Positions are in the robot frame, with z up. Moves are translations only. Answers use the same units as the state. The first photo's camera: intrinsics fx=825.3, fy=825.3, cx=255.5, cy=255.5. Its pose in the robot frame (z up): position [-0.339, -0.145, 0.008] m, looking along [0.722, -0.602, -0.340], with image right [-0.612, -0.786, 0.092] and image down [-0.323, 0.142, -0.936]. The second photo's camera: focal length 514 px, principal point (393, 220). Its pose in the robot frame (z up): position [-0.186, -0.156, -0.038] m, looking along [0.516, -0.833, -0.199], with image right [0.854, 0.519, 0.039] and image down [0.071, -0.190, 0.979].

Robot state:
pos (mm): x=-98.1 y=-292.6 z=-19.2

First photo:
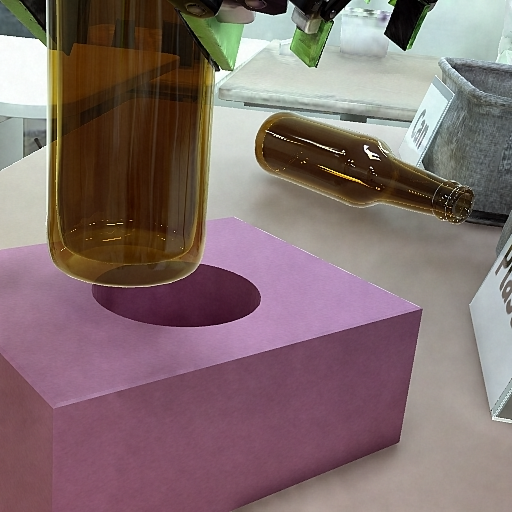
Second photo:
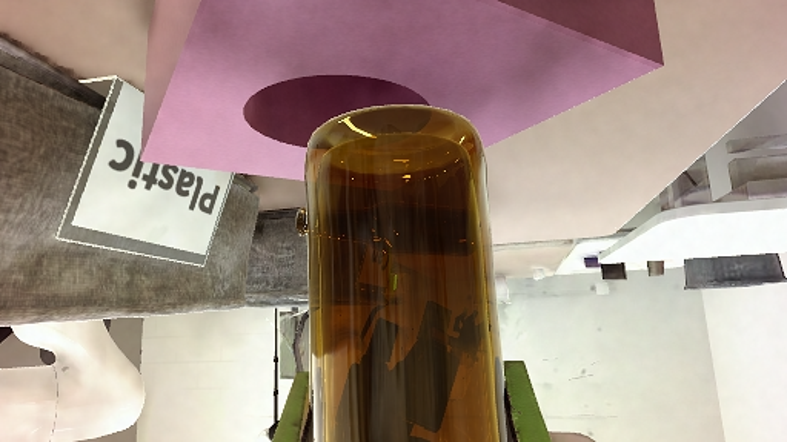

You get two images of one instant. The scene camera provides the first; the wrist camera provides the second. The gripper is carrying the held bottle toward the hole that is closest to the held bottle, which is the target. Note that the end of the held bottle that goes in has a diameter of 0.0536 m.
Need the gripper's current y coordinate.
-292.6
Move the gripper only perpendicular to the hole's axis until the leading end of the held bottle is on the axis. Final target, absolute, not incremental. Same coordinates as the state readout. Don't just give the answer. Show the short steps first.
Now at x=-98.1 y=-292.6 z=-19.2
Move by x=-11.2 y=-14.1 z=0.0
x: -98.1 - 11.2 = -109.3
y: -292.6 - 14.1 = -306.7
z: -19.2 + 0.0 = -19.2
=> x=-109.3 y=-306.7 z=-19.2
